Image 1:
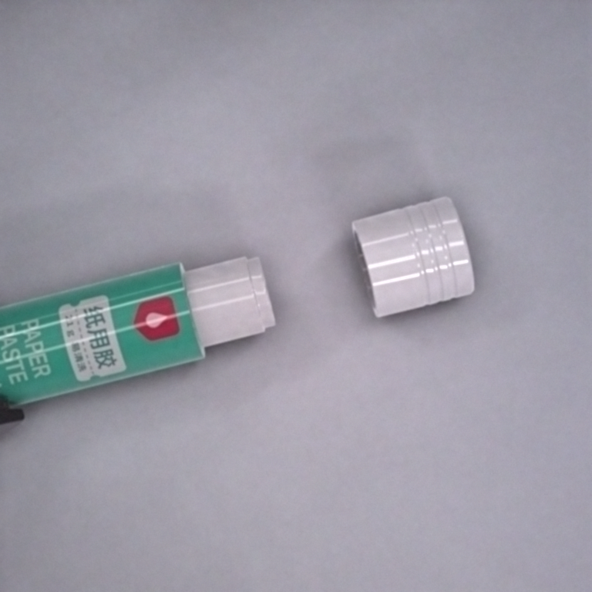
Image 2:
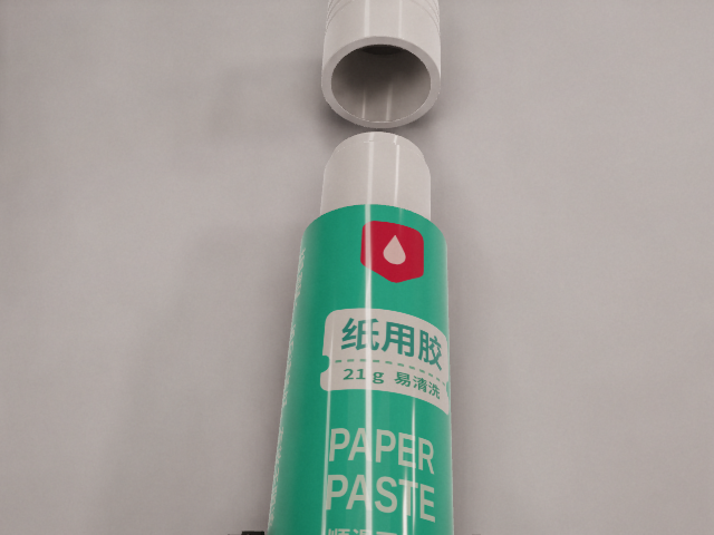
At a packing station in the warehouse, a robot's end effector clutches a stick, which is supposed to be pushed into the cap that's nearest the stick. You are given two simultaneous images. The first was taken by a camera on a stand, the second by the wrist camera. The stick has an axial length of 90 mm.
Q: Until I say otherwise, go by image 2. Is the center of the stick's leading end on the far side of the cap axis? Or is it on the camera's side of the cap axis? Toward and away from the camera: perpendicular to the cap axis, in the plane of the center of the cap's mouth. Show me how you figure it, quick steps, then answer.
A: Image 2: leading end at [377, 164], cap at [380, 85]
Image 1: leading end at [267, 291], cap at [364, 269]
Let g be the gap along the axis, d the offset away from image 2's camera, and s the offset to the right in image 2
s ≈ -0.1 mm
In image 2 it looks 14.3 mm out along the axis: 0.66 g + 0.75 d = 14.3
In image 1 it looks 25.0 mm out along the axis: 1.0 g + 0.06 d - 0.02 s = 25.0
Solving: g = 25.2 mm, d = -3.1 mm
Answer: Camera's side
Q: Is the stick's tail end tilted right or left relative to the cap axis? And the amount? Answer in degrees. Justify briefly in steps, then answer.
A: Leading end at [377, 164]
50 mm back along its center line: [365, 421]
If it were straight, that would be at [369, 419]
The difference has a component of 3.6 px left
At about 6.84 px/mm, that's 3.6 / 6.84 = 0.5 mm
Its tail end leans asin(0.5 / 50) = 1° that way, so its leading end points right
Answer: 1° left
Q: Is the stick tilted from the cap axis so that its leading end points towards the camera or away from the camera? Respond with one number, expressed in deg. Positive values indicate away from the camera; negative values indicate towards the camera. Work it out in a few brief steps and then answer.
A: If it were straight, the stick would be seen about 48° from end-on
It's seen about 48° from end-on
Its tail end leans 48 - 48 = 0°
Answer: 0
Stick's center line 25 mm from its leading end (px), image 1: [170, 315]
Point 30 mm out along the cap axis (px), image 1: [250, 299]
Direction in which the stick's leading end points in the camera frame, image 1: [0.97, -0.25, 0.00]
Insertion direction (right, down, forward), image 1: [0.97, -0.25, 0.02]
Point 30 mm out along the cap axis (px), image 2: [377, 195]
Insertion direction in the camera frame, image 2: [0.04, -0.83, 0.56]
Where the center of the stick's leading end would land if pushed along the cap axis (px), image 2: [380, 73]
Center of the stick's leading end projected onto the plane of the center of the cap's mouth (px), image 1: [364, 265]
